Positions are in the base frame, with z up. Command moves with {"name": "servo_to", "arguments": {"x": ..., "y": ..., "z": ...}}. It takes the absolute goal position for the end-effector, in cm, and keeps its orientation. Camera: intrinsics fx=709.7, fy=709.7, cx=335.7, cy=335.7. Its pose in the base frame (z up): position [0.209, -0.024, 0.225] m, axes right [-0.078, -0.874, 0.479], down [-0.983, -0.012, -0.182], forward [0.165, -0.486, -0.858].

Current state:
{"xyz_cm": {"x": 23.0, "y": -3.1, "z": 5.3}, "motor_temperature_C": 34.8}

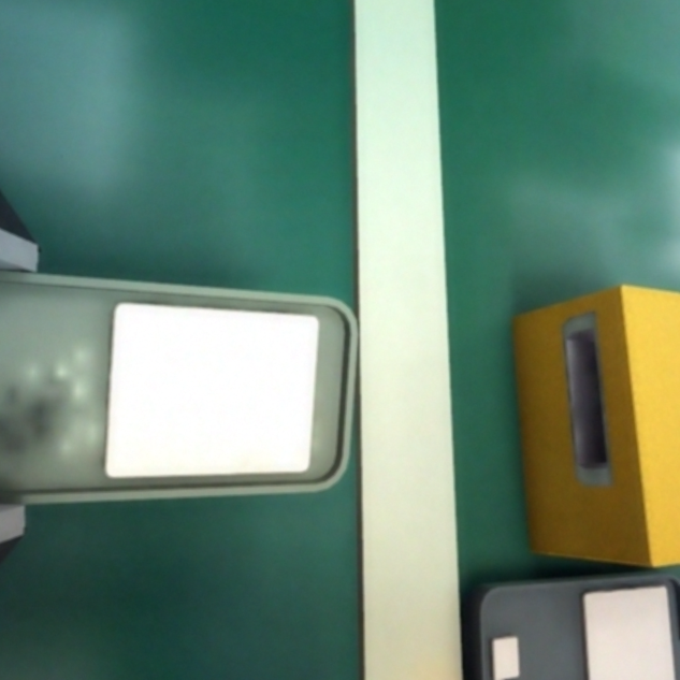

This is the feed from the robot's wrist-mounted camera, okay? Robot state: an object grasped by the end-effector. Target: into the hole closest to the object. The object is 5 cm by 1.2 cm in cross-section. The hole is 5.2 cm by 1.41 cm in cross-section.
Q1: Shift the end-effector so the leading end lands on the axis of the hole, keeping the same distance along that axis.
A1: {"name": "servo_to", "arguments": {"x": 23.3, "y": -3.1, "z": 2.9}}

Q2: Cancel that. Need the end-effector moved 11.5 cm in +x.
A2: {"name": "servo_to", "arguments": {"x": 34.5, "y": -3.1, "z": 5.3}}
